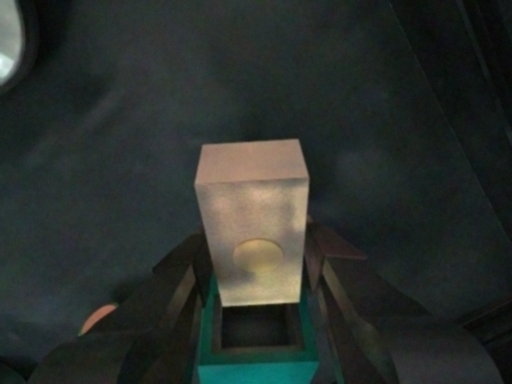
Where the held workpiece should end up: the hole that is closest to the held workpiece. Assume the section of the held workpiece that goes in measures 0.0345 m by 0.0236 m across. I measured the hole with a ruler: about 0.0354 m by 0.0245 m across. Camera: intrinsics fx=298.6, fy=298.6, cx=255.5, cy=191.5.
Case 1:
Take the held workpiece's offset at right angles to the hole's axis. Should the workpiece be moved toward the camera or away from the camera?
toward the camera
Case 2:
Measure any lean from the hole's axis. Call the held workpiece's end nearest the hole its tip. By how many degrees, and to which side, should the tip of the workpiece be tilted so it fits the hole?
6° to the left
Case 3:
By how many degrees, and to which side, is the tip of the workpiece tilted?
6° to the right
